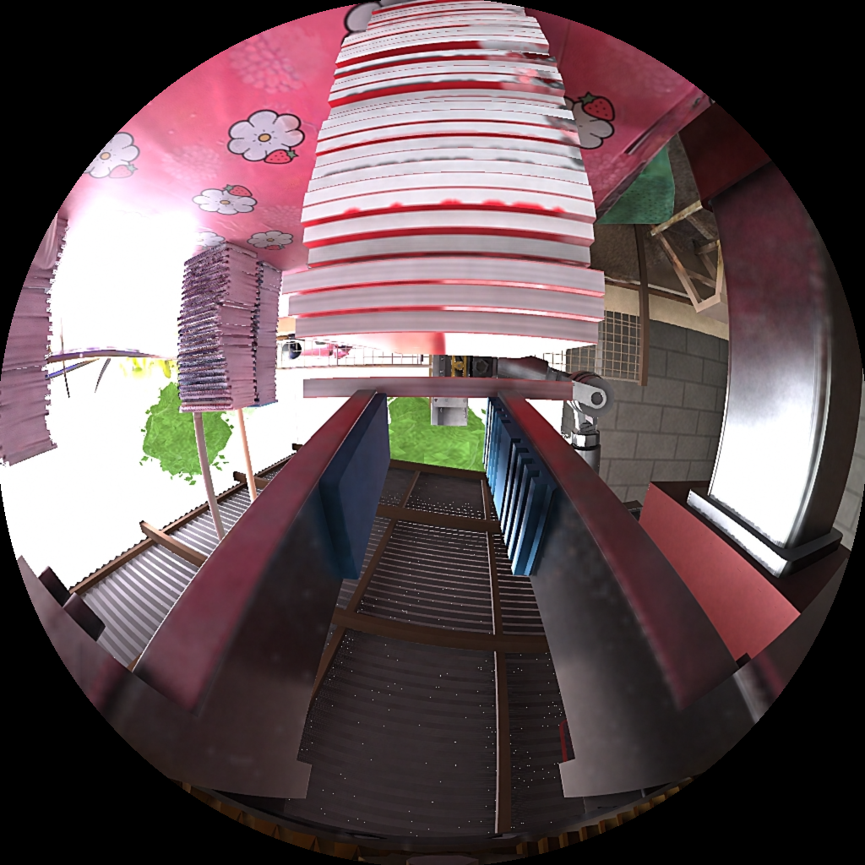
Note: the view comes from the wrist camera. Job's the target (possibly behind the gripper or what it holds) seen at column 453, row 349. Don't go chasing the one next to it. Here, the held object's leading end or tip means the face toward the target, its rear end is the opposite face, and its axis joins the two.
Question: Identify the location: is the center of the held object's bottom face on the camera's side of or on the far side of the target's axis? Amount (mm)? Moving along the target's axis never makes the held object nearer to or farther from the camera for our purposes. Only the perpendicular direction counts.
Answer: Hard to tell from this view: probably between 0.0 mm and 29.0 mm to the far side. I'd look again from closer, or from another side.
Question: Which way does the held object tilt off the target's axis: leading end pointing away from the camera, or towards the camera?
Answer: Away
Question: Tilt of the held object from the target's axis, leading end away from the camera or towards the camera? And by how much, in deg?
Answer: Away, 3.6 degrees
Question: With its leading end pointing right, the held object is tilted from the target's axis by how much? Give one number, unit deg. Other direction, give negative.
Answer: -0.8
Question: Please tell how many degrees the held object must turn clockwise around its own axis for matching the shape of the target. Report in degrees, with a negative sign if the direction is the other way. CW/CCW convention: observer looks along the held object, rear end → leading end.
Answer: -6.7
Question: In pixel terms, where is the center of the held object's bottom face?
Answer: (436, 380)
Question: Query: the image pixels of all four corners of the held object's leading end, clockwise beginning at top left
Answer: (302, 378), (573, 382), (491, 383), (378, 382)
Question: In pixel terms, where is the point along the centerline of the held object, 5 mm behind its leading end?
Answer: (436, 390)
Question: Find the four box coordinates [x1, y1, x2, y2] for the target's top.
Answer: [293, 338, 599, 358]
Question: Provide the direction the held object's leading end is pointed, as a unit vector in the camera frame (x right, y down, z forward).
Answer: [0.01, -0.99, -0.16]
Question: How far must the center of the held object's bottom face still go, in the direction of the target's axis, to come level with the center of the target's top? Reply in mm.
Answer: 15.1 mm
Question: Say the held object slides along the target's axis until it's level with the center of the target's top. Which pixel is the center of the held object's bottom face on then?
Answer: (437, 350)
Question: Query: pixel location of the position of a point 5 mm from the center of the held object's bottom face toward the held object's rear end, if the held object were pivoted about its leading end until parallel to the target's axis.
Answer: (436, 390)
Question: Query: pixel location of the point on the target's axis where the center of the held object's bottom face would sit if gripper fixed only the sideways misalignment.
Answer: (452, 382)
